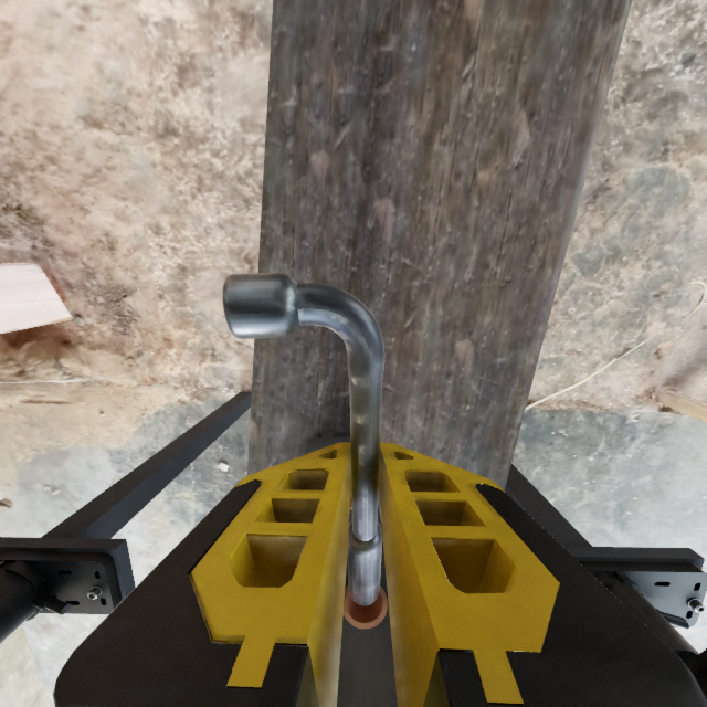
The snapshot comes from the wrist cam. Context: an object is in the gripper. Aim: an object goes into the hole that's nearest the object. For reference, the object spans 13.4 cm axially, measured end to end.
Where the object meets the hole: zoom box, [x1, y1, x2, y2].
[270, 470, 490, 690]
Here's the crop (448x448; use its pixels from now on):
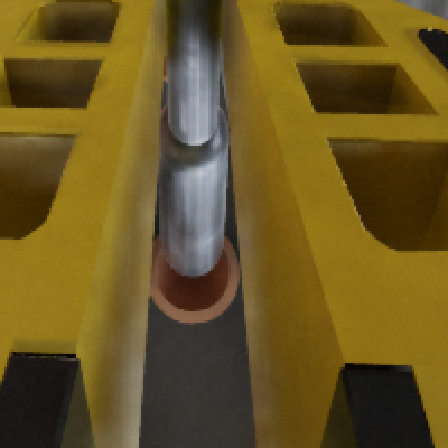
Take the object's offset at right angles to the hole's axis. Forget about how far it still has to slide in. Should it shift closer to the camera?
Yes
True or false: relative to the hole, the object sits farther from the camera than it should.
True
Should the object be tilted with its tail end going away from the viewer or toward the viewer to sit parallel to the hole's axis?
away
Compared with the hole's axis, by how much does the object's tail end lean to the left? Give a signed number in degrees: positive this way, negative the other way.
0.7
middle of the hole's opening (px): (192, 267)
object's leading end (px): (192, 238)
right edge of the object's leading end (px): (223, 238)
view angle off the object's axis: 24.6 degrees
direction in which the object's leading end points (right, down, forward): [0.03, 0.92, 0.39]
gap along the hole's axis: 2.2 mm
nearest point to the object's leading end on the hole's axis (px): (192, 259)
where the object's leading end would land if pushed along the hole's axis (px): (192, 246)
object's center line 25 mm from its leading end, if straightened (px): (191, 140)
